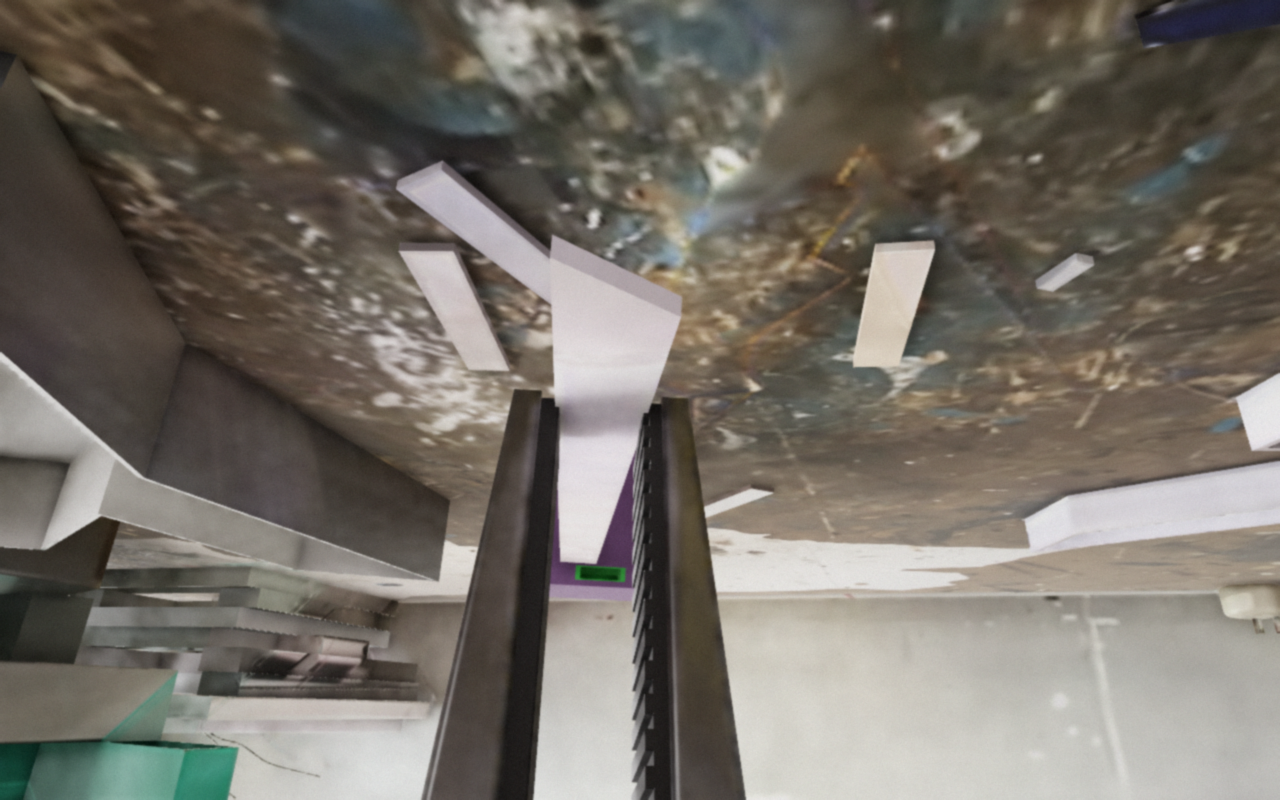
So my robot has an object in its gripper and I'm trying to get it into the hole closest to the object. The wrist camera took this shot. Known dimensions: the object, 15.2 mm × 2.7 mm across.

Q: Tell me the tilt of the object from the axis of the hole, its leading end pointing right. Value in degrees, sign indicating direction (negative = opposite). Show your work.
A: Leading end at [578, 559]
50 mm back along its center line: [581, 542]
If it were straight, that would be at [581, 535]
The difference has a component of 0.2 px left
At about 2.77 px/mm, that's 0.2 / 2.77 = 0.1 mm
Its tail end leans asin(0.1 / 50) = 0° that way
Answer: 0

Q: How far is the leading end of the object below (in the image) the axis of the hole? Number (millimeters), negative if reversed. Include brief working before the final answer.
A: Leading end at [578, 559], hole at [600, 573]
Gap along the axis ≈ 5.2 mm
Pushed straight in, it lands at [578, 561]
Its miss has a component of 11.7 px toward the top of the picture
Scale that way ≈ 2.35 px/mm
Offset = 11.7 / 2.35 = 5.0 mm
Answer: -5.0

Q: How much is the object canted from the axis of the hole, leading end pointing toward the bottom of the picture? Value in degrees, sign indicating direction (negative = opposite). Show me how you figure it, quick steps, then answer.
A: Leading end at [578, 559]
50 mm back along its center line: [581, 542]
If it were straight, that would be at [581, 535]
The difference has a component of 6.7 px toward the bottom of the picture
At about 2.76 px/mm, that's 6.7 / 2.76 = 2.4 mm
Its tail end leans asin(2.4 / 50) = 3° that way, so its leading end points toward the top of the picture
Answer: -3

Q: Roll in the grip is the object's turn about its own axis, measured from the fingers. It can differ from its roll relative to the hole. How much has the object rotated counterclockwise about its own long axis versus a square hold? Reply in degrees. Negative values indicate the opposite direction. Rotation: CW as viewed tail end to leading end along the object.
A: -1

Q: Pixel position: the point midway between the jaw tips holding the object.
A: [598, 443]

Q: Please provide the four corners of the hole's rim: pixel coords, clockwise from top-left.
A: [580, 566], [620, 569], [620, 580], [579, 578]

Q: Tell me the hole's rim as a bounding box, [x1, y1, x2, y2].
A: [579, 566, 620, 580]

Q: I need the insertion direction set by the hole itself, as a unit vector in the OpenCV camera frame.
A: [-0.10, 0.38, 0.92]

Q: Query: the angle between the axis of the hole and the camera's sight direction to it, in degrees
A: 9°

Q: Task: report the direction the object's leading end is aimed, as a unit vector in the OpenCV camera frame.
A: [-0.10, 0.33, 0.94]
